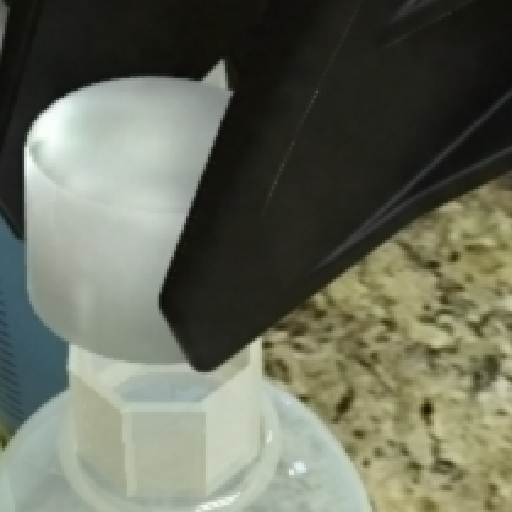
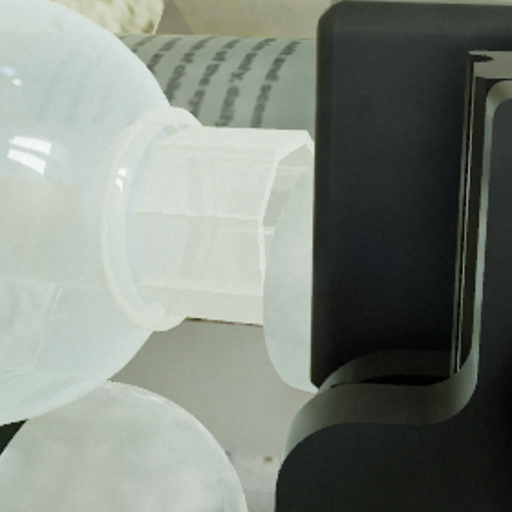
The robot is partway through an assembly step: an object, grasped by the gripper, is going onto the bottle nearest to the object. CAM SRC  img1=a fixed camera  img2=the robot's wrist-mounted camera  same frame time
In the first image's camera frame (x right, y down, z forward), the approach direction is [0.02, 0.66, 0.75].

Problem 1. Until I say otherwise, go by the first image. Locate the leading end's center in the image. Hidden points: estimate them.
(155,285)
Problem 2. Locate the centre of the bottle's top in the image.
(165,339)
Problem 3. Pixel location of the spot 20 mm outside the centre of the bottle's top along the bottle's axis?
(160,204)
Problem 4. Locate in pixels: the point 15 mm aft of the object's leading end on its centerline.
(159,169)
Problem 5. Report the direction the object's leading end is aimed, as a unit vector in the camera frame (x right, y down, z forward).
[-0.05, 0.77, 0.64]
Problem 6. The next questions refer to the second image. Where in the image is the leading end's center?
(327,267)
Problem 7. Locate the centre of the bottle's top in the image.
(297,227)
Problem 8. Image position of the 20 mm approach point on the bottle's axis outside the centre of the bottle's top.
(460,239)
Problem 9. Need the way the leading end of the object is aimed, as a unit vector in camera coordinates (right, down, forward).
[-0.87, -0.14, 0.47]
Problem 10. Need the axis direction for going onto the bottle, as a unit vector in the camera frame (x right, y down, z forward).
[-0.93, -0.05, 0.36]
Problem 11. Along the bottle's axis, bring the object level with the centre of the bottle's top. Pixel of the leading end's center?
(292,264)
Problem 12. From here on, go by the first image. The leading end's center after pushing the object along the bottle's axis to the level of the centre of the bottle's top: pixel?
(156,312)
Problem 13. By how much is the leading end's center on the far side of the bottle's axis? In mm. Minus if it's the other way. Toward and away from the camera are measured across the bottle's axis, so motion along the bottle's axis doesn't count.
+4
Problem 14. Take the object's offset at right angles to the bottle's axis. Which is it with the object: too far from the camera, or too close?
Too far from the camera, 4 mm.
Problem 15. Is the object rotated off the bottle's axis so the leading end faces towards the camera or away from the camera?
towards
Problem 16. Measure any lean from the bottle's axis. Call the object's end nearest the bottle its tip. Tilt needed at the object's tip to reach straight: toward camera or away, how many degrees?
Away, 8°
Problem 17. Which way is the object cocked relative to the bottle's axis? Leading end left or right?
left
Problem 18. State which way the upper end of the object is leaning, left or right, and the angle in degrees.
Right, 4 degrees
